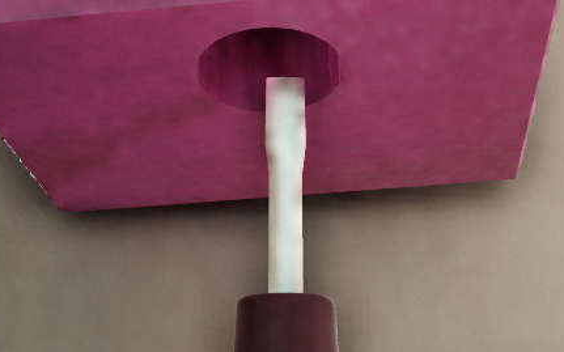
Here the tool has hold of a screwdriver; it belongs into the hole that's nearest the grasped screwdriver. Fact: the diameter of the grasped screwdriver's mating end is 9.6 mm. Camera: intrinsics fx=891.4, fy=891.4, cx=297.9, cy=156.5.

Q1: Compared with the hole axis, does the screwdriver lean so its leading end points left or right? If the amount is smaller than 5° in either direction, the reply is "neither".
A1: neither
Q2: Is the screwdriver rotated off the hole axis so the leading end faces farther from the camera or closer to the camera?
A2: Closer
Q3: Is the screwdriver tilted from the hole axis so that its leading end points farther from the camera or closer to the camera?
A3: Closer
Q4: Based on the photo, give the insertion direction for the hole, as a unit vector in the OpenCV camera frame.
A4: [-0.03, -0.87, 0.49]
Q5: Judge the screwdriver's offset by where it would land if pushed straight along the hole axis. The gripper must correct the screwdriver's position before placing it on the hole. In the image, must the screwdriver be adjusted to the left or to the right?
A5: To the left
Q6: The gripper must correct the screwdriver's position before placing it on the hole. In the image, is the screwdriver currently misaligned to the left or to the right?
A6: To the right
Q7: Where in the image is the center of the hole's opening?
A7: (269, 72)
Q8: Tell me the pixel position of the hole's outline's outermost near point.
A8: (268, 27)
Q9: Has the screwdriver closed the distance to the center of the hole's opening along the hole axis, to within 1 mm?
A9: Yes
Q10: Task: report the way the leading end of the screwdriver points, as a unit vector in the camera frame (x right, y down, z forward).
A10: [-0.01, -0.96, 0.29]
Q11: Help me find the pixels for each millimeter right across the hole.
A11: 10.0
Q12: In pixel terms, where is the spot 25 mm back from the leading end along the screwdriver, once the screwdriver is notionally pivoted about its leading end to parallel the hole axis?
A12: (291, 317)
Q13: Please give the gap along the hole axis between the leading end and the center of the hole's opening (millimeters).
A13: 0.5 mm
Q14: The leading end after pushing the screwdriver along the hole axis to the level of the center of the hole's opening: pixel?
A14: (285, 73)
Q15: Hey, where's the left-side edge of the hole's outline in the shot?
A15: (195, 74)
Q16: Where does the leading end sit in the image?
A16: (285, 78)
